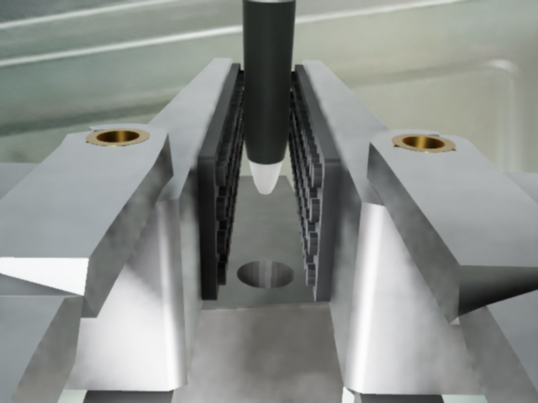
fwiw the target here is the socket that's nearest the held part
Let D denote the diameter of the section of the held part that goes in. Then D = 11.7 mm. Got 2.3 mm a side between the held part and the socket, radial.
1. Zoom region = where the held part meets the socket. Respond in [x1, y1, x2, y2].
[140, 30, 440, 330]
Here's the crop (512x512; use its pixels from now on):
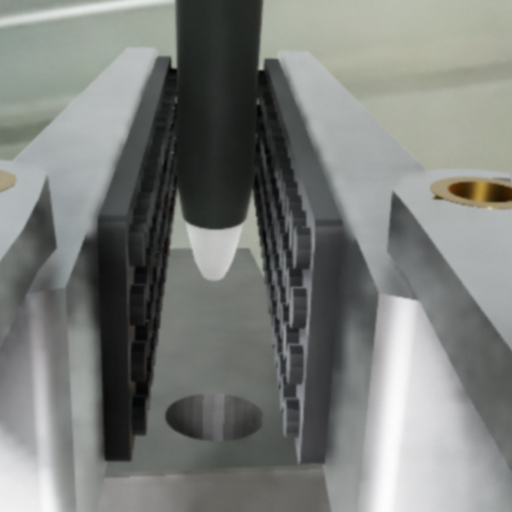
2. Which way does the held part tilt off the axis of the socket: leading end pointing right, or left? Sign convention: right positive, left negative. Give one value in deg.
0.7
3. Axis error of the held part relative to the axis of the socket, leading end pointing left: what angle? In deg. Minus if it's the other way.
-0.7
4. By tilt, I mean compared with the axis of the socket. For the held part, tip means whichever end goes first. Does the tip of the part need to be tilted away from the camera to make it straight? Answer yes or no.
no
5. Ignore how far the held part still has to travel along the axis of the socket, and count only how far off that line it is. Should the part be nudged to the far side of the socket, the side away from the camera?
Yes
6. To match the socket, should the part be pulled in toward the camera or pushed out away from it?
Pushed out
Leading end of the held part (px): [213, 275]
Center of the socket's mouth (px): [214, 416]
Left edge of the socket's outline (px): [164, 414]
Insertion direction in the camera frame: [-0.03, 0.94, 0.35]
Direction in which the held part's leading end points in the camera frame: [-0.02, 0.87, 0.49]
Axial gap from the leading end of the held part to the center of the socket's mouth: 2.5 cm
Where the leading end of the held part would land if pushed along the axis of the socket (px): [208, 421]
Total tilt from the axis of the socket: 8.7°
